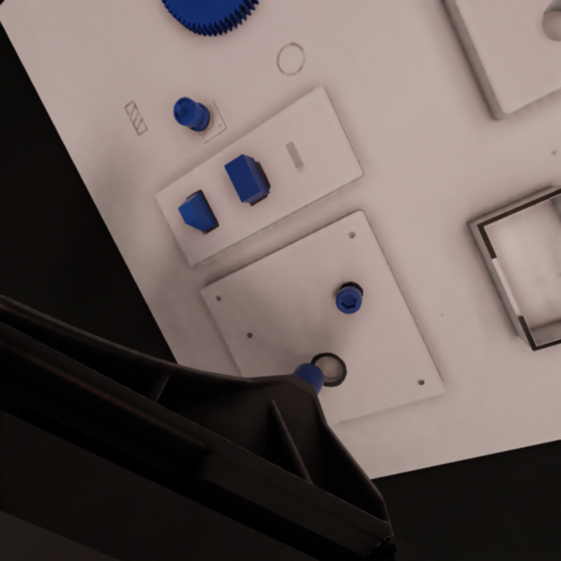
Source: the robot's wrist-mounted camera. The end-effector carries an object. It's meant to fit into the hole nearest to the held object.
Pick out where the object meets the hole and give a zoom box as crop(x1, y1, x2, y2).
crop(270, 300, 370, 400)
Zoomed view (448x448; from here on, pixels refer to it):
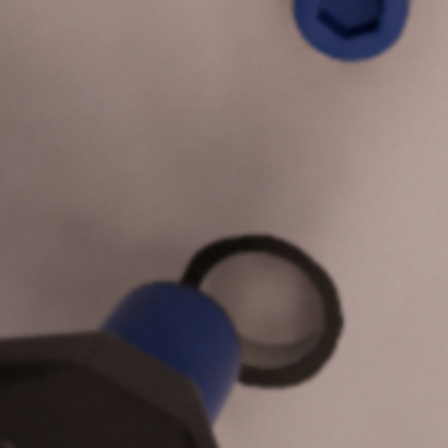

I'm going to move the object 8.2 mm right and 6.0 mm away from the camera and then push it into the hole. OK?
Not yet. Swing the object's tail end 4.1° right and 3.4° away from the camera, pivoting on its leading end. Then make that move, and guide it straight in.

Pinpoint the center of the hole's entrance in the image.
[259, 312]

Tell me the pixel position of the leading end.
[173, 346]

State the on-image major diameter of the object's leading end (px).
144 px

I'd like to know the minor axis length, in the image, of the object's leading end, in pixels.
126 px

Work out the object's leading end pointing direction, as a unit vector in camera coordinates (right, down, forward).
[0.33, -0.12, 0.94]

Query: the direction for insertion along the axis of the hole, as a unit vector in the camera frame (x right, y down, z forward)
[0.28, -0.20, 0.94]

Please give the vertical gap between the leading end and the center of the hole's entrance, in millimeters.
27.6 mm

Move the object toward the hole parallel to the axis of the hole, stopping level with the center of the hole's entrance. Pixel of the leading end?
[216, 249]
